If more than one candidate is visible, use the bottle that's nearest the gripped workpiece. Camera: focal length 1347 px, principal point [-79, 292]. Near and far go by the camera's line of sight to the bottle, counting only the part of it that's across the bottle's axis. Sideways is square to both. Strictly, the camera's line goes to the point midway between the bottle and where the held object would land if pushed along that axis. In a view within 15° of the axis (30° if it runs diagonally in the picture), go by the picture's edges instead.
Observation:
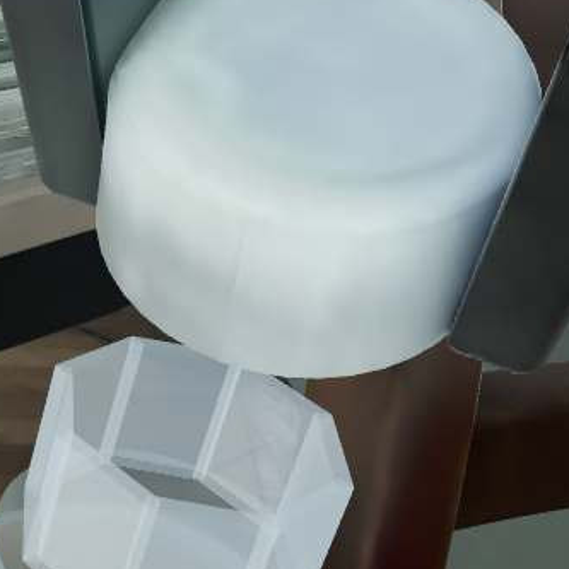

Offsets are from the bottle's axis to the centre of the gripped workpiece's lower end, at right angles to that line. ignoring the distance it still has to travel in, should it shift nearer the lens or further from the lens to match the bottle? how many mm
nearer the lens, 9.3 mm

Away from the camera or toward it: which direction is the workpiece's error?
Away from the camera.

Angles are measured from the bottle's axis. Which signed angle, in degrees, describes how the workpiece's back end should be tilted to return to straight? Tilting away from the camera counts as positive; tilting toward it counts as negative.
+23°

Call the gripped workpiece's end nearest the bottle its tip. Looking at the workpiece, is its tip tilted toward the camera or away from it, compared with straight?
away
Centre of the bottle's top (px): [200, 424]
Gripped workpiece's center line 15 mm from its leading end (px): [318, 82]
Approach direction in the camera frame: [-0.16, 0.85, 0.51]
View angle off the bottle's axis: 57 degrees
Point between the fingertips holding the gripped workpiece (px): [312, 181]

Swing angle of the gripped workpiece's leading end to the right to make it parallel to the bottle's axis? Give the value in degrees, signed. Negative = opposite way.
-4

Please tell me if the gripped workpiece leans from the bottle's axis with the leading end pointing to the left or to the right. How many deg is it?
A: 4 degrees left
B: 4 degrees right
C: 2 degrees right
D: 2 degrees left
B
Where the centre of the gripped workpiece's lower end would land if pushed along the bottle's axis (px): [237, 372]
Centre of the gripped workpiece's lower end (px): [287, 225]
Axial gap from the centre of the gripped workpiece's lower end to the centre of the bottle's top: 14.2 mm
